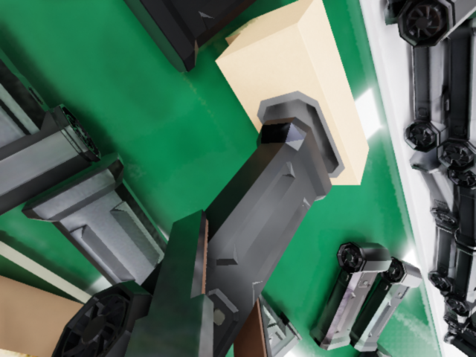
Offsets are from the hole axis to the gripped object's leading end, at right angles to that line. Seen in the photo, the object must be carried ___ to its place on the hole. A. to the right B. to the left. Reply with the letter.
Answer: B

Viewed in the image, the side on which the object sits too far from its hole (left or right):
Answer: Right

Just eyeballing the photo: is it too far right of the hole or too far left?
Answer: It's too far right.

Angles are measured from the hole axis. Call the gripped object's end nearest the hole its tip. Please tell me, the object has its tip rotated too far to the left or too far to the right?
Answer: Too far to the right.

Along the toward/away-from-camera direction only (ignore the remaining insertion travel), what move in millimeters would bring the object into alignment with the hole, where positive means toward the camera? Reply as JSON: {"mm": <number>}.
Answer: {"mm": 1.9}

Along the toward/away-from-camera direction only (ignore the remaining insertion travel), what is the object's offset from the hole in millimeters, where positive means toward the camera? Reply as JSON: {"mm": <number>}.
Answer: {"mm": -1.9}
